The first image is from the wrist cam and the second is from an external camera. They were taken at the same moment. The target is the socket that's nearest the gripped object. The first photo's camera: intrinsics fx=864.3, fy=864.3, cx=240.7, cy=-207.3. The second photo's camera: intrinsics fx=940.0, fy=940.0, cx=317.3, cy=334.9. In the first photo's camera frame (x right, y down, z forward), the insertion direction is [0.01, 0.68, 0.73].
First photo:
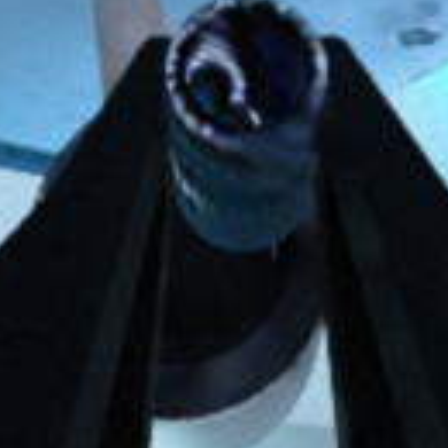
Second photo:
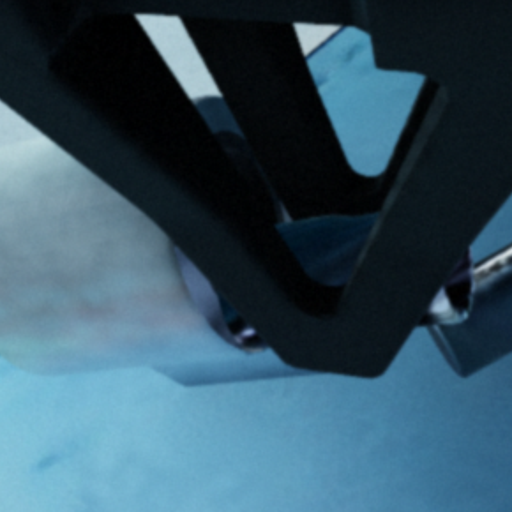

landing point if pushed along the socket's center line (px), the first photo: (243, 177)
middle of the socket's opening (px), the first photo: (182, 231)
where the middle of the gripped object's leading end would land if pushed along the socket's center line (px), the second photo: (246, 290)
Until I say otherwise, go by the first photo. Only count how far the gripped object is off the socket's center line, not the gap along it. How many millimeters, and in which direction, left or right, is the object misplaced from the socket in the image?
8.3 mm, right
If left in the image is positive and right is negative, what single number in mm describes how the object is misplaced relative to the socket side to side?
-8.3 mm
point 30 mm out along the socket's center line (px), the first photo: (164, 137)
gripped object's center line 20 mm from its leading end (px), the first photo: (245, 113)
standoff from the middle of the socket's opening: 0.4 mm
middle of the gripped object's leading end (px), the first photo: (243, 176)
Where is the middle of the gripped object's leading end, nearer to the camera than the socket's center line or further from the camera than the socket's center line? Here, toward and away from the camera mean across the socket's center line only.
further
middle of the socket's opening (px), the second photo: (242, 225)
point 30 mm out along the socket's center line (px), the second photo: (430, 191)
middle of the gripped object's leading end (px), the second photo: (248, 290)
